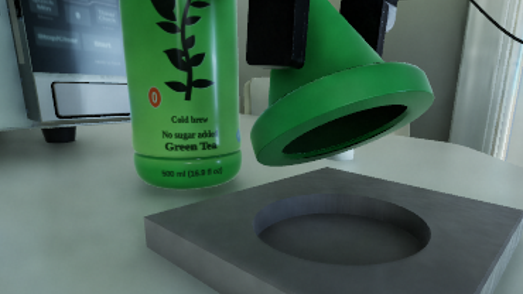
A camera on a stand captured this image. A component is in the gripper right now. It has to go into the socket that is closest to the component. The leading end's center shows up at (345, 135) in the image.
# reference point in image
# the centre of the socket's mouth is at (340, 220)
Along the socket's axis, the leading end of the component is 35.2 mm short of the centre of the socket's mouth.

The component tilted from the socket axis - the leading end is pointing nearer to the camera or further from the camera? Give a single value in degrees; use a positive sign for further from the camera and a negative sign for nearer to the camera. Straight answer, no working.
-22
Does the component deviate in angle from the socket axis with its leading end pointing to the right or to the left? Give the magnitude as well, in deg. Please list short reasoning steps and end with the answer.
Leading end at (345, 135)
30 mm back along its center line: (320, 65)
If it were straight, that would be at (349, 52)
The difference has a component of 29.6 px to the left
At about 2.64 px/mm, that's 29.6 / 2.64 = 11.2 mm
Its top leans asin(11.2 / 30) = 22° that way, so its leading end points to the right
Final answer: right, 22°
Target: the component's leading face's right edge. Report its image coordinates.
(431, 106)
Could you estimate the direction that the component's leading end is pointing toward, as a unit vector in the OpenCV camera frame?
[0.31, 0.94, -0.14]
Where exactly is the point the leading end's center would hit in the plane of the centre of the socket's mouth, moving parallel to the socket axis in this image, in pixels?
(340, 220)
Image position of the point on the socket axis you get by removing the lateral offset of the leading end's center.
(345, 135)
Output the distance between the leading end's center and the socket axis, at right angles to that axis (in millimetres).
0.5 mm
